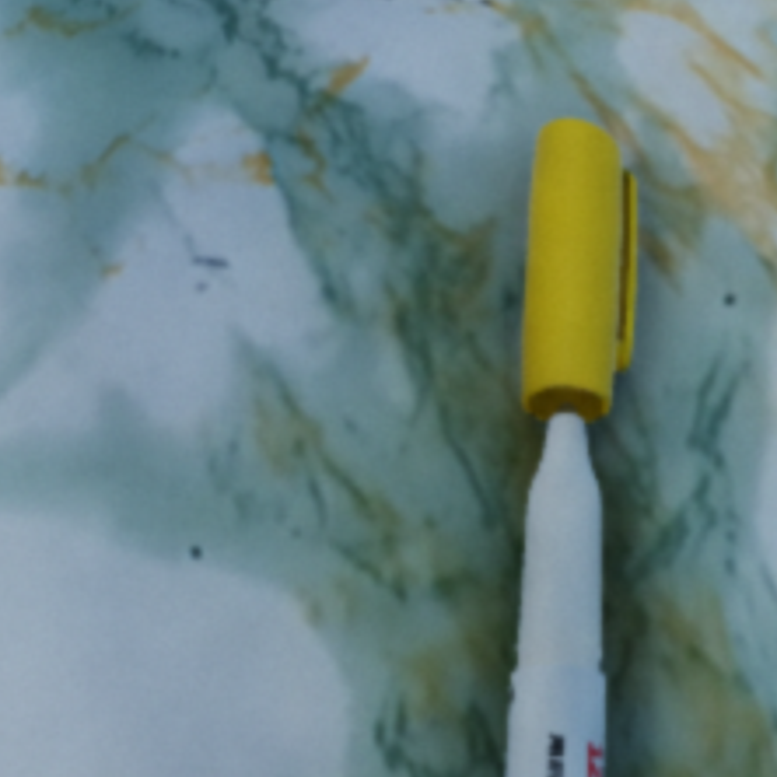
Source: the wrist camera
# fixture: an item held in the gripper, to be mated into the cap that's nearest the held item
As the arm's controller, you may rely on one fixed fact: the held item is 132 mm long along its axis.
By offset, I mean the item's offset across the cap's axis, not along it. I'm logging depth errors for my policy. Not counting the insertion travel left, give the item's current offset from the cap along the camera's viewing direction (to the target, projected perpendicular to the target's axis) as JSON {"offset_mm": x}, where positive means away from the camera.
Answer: {"offset_mm": -2}

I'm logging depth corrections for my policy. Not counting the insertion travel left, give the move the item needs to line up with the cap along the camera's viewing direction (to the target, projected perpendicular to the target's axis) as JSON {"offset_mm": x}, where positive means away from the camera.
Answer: {"offset_mm": 2}

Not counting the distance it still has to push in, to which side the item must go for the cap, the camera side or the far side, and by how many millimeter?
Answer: To the far side, 2 mm.
